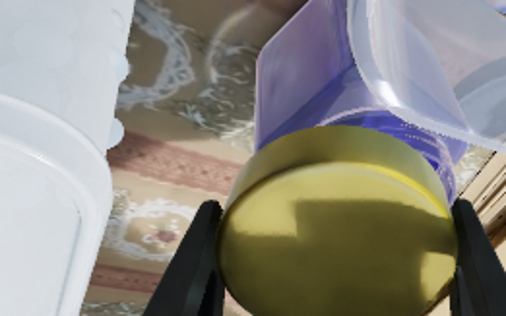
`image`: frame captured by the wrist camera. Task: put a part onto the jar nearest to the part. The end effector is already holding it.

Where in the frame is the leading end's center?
[338, 218]

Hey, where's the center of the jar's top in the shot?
[377, 205]

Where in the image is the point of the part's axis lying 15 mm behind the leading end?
[337, 261]

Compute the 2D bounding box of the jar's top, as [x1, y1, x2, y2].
[295, 147, 456, 251]

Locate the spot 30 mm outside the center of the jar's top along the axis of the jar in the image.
[396, 294]

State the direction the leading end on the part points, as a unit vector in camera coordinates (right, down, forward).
[-0.03, -0.49, 0.87]

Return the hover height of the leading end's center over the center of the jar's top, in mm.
16.5 mm

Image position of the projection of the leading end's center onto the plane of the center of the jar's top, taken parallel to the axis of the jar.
[332, 171]

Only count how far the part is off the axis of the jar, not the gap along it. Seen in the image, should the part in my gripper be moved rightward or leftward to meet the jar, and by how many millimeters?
Rightward, 11.6 mm

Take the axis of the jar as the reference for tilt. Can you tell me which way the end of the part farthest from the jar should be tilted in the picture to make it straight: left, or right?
Right

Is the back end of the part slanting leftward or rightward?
It slants leftward.

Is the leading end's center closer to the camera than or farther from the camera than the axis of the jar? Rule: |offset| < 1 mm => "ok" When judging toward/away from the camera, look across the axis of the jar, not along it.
Closer

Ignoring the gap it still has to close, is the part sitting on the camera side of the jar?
Yes

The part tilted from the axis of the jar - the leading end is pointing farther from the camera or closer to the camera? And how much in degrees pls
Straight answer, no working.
Farther, 14 degrees

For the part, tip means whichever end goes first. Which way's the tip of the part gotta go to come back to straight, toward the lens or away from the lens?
Toward
